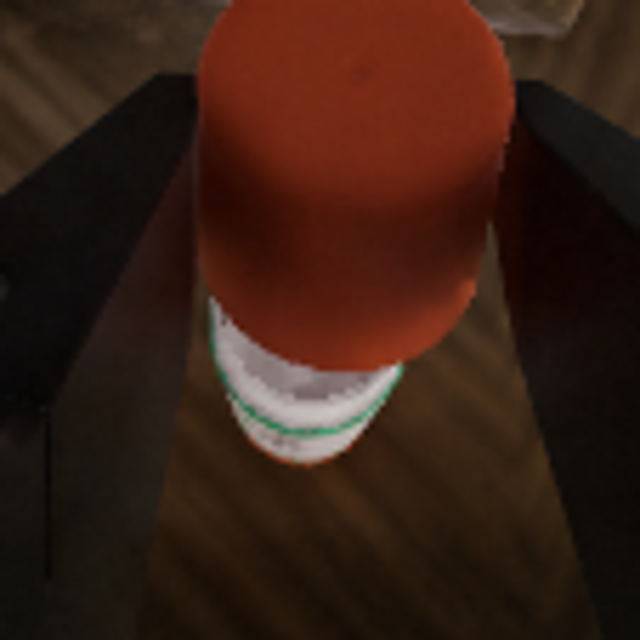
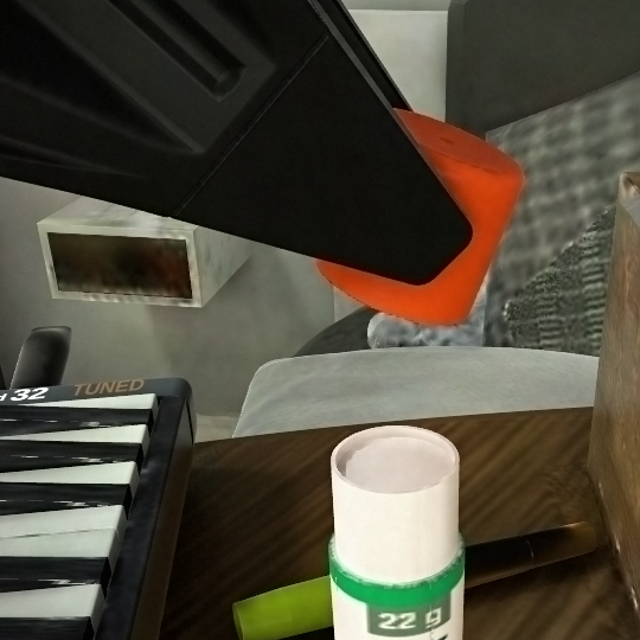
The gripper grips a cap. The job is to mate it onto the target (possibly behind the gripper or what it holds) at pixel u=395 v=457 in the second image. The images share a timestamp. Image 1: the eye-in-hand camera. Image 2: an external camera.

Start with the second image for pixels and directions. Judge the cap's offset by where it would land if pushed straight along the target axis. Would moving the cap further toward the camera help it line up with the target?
No

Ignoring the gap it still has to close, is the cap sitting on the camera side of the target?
Yes

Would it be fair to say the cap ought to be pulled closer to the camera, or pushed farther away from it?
pushed

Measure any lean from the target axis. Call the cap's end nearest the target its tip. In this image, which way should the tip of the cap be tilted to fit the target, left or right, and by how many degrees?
Right, 21 degrees

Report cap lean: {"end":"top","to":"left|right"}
{"end":"top","to":"right"}
